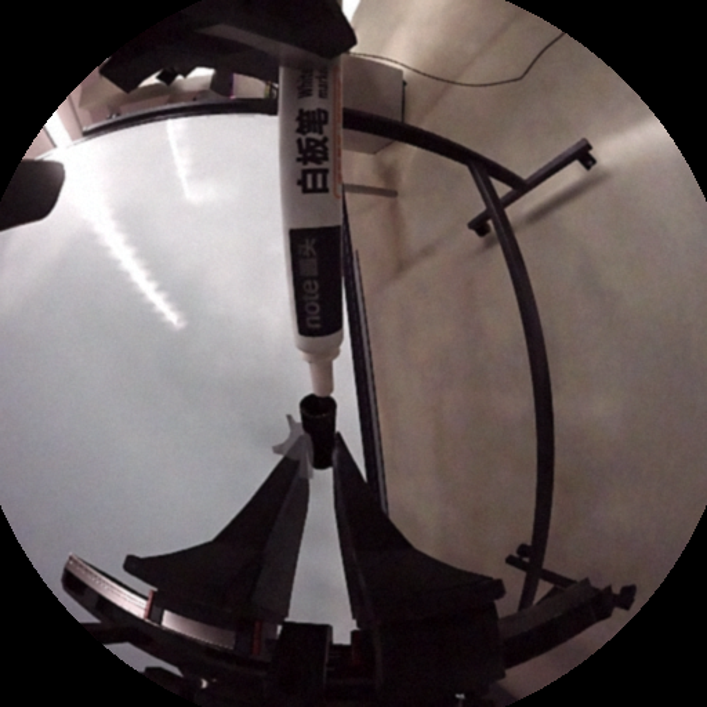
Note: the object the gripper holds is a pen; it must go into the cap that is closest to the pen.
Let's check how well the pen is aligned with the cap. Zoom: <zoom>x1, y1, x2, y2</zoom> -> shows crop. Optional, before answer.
<zoom>240, 310, 380, 450</zoom>
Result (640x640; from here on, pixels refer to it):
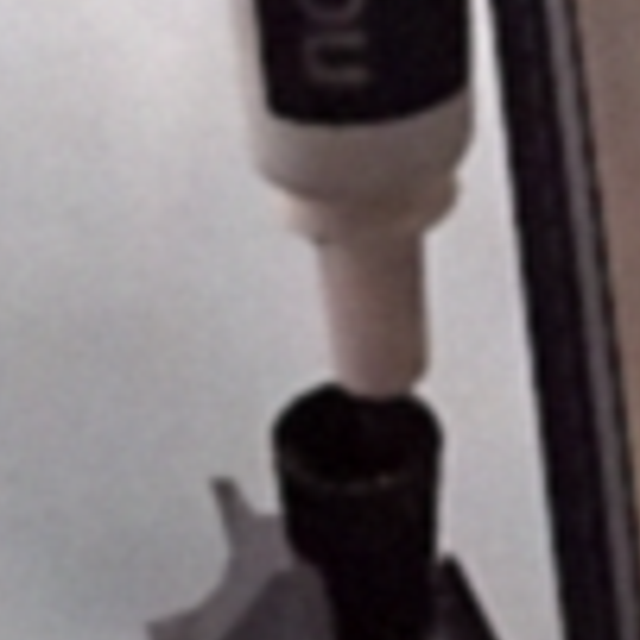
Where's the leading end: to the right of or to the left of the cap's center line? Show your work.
Leading end at (387, 441), cap at (356, 432)
Gap along the axis ≈ 3.3 mm
Pushed straight in, it lands at (388, 471)
Its miss has a component of 30.8 px right
Scale that way ≈ 12.36 px/mm
Offset = 30.8 / 12.36 = 2.5 mm
Answer: right
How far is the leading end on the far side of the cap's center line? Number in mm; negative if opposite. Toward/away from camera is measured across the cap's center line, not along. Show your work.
Leading end at (387, 441), cap at (356, 432)
Gap along the axis ≈ 3.3 mm
Pushed straight in, it lands at (388, 471)
Its miss has a component of 39.0 px to the near side
Scale that way ≈ 8.42 px/mm
Offset = 39.0 / 8.42 = 4.6 mm
Answer: -4.6
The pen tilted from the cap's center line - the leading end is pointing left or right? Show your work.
Leading end at (387, 441)
30 mm back along its center line: (357, 98)
If it were straight, that would be at (384, 97)
The difference has a component of 26.6 px left
At about 15.66 px/mm, that's 26.6 / 15.66 = 1.7 mm
Its back end leans asin(1.7 / 30) = 3° that way, so its leading end points right
Answer: right
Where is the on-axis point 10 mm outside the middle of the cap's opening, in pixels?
(352, 338)
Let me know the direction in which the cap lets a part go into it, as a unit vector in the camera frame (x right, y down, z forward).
[-0.05, 0.85, 0.52]
